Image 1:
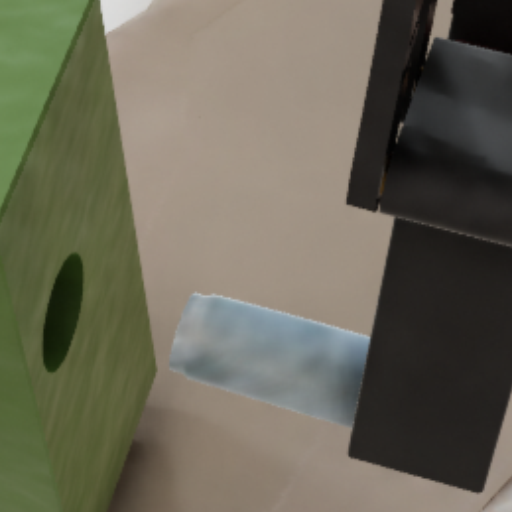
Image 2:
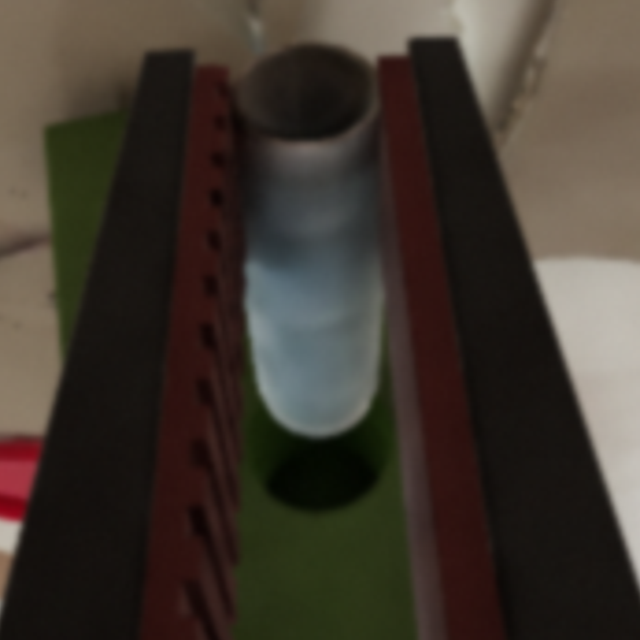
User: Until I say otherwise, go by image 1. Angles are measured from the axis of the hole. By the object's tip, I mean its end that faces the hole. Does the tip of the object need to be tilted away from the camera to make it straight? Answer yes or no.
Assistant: yes
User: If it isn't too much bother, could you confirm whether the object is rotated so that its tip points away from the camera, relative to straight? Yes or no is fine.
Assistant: No
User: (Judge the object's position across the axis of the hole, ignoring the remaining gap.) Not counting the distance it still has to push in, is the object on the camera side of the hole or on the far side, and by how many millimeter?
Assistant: On the camera side, 1 mm.
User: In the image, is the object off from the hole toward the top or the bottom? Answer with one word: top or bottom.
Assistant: top
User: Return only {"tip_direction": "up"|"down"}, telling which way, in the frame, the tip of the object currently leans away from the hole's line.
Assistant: {"tip_direction": "up"}
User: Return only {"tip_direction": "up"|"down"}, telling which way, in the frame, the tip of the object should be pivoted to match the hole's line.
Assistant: {"tip_direction": "down"}
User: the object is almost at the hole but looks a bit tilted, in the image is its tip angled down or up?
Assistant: its tip is angled up.
